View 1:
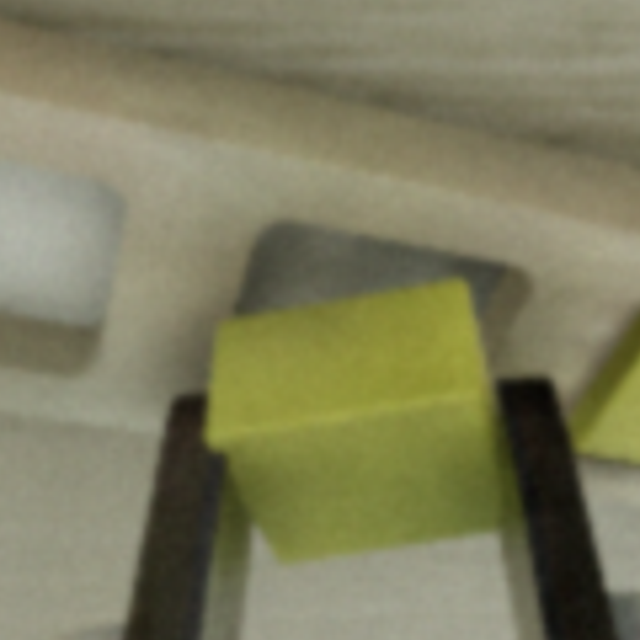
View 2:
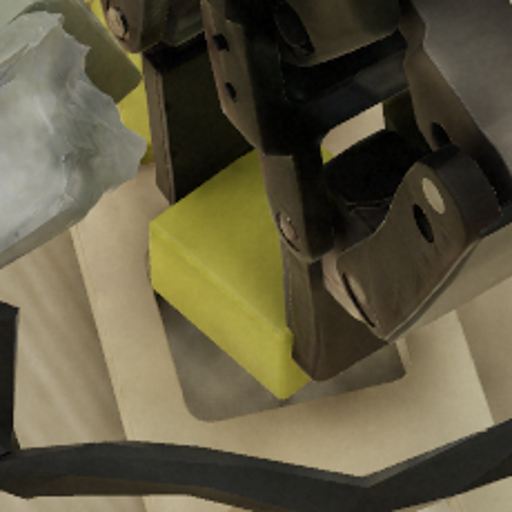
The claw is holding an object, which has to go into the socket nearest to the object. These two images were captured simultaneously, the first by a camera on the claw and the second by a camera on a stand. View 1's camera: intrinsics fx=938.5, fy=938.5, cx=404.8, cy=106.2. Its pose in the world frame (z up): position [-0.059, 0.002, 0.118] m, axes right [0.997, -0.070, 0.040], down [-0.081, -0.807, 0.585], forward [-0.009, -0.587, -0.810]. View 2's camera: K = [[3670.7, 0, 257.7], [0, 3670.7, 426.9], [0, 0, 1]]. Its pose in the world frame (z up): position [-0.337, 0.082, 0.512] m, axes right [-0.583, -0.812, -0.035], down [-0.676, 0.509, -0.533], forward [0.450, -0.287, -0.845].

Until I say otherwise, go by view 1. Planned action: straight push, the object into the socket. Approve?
Not yet. Swing the object's rear end 3.1° toward the viewer, pivoting on its leading end. Twist it 29.0° clockwise, as seen from its rear end. Shift the object 1.9 mm toward the viewer. Then push it straight in.
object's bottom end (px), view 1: (366, 369)
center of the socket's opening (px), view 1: (365, 340)
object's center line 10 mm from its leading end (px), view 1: (369, 439)
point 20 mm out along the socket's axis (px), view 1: (367, 478)
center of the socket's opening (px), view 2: (277, 309)
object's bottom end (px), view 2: (286, 292)
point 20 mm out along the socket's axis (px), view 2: (273, 235)
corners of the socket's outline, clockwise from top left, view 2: (140, 244), (359, 195), (417, 375), (191, 427)
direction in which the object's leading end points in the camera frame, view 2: [0.00, 0.57, 0.82]
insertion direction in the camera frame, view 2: [0.04, 0.53, 0.85]
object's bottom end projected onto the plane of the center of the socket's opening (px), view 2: (287, 303)
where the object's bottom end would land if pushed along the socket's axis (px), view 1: (366, 349)
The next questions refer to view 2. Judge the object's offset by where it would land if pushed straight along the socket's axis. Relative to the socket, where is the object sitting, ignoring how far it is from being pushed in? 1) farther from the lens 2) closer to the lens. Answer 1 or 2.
1
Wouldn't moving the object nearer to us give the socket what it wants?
Yes
